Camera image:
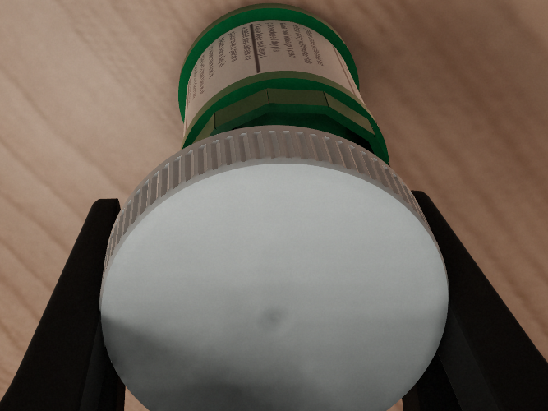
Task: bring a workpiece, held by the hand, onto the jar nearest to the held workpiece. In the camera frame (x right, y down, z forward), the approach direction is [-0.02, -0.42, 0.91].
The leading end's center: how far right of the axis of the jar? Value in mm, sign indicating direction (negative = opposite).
-4

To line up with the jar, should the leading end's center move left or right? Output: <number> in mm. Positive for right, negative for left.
4

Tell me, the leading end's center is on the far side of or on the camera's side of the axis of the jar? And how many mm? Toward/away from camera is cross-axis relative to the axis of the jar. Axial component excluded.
camera's side, 6 mm

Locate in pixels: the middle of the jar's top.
x=287, y=202

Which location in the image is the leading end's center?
x=268, y=274

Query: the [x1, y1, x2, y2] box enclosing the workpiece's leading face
[105, 125, 430, 400]

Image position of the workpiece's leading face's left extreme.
x=108, y=299

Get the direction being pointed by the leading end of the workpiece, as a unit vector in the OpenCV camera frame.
[-0.04, -0.41, 0.91]

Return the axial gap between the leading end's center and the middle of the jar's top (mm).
28 mm

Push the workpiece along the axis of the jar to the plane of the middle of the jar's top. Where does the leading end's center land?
x=256, y=171

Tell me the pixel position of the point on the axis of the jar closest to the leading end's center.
x=307, y=310
